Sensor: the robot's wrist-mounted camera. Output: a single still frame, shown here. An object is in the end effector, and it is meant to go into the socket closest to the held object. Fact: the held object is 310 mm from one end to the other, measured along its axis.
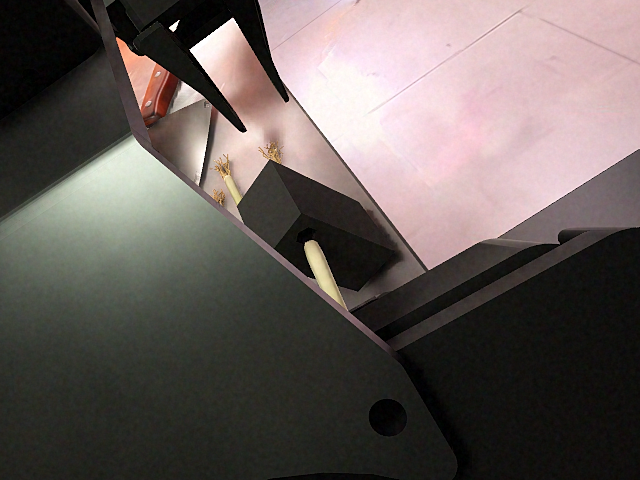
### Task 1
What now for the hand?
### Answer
Swing the object's rear end 4° to the right, pivoting on its leading end. Move the object 2.0 mm nearer to the camera. Then push it straight in.
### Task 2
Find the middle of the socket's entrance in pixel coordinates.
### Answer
(306, 235)
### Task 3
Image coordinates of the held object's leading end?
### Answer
(309, 242)
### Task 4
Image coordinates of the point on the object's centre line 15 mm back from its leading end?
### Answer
(320, 267)
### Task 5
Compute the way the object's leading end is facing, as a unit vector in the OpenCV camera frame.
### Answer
[-0.31, -0.67, 0.68]
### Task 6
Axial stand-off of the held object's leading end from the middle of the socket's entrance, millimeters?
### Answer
2.5 mm
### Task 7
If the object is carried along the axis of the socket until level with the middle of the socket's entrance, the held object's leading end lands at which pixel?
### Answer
(307, 239)
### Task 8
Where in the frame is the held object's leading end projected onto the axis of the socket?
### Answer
(308, 239)
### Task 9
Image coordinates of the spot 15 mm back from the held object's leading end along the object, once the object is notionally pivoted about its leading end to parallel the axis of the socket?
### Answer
(322, 266)
